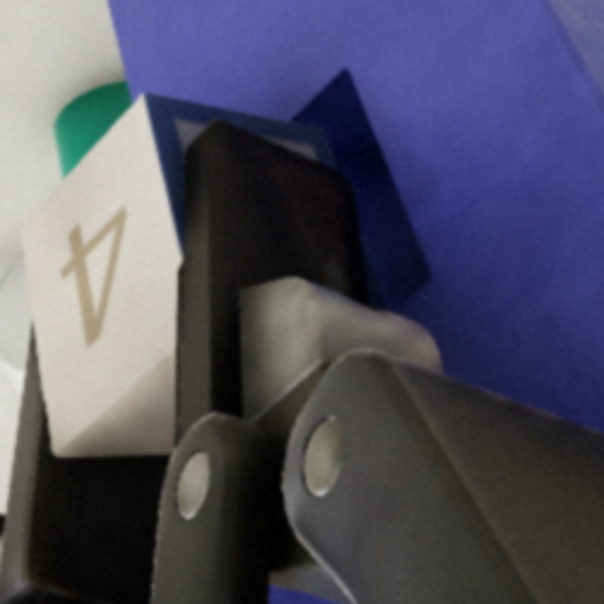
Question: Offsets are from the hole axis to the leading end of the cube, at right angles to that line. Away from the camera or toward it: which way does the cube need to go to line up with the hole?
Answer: toward
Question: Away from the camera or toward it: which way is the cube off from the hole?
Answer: away
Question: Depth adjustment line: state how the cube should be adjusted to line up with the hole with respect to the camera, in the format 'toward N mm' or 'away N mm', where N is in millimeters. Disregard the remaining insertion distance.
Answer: toward 2.8 mm
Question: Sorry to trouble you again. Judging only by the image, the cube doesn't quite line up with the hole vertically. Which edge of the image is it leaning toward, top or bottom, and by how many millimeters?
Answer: Bottom, 7.2 mm
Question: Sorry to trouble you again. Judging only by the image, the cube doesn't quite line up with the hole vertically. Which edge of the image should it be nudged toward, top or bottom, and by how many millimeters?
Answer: Top, 7.2 mm
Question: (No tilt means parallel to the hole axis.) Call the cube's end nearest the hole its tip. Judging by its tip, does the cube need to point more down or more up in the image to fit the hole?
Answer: up
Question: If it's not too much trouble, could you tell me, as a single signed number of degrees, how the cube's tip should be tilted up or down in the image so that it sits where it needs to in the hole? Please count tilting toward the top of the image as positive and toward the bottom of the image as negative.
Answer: +2°
